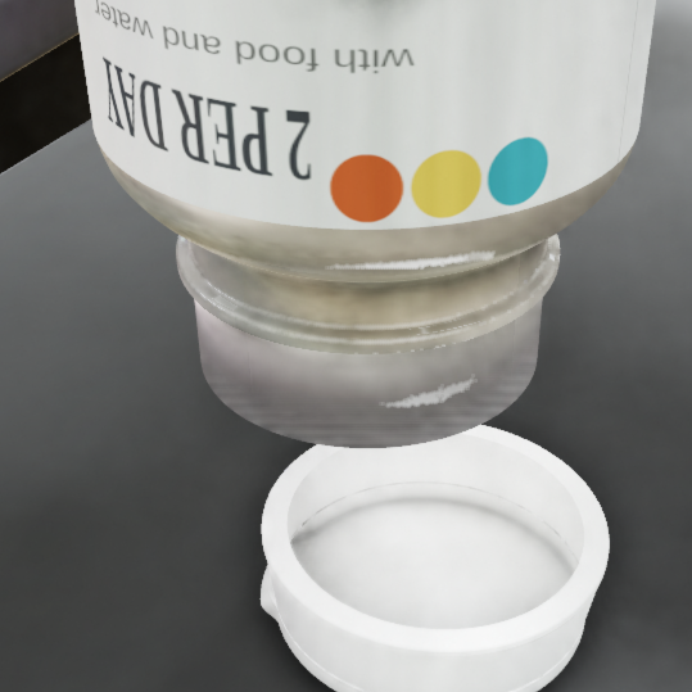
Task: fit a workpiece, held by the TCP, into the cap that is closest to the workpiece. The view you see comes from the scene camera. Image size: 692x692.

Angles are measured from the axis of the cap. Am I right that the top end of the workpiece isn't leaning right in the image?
Yes
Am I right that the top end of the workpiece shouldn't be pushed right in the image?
No
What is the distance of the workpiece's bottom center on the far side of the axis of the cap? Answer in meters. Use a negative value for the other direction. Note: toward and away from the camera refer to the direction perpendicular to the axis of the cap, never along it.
-0.0021
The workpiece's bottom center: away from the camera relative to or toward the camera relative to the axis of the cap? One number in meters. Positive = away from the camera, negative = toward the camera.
-0.0021
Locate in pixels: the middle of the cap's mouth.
[435, 520]
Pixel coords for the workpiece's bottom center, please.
[369, 345]
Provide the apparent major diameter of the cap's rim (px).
299 px
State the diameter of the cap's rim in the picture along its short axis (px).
198 px
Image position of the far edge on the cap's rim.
[437, 430]
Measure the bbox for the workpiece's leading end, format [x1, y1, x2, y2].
[200, 262, 536, 447]
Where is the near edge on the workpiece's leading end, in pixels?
[359, 448]
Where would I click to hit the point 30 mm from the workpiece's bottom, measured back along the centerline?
[367, 68]
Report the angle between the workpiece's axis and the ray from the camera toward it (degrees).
57°
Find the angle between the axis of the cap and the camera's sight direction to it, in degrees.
49°
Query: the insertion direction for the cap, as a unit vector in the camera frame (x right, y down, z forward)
[-0.04, 0.81, 0.59]
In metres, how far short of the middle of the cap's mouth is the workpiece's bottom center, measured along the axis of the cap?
0.0257 m
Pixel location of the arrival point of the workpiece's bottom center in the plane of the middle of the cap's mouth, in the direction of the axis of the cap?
[364, 528]
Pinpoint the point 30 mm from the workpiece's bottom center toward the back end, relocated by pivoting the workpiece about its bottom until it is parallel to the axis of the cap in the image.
[377, 69]
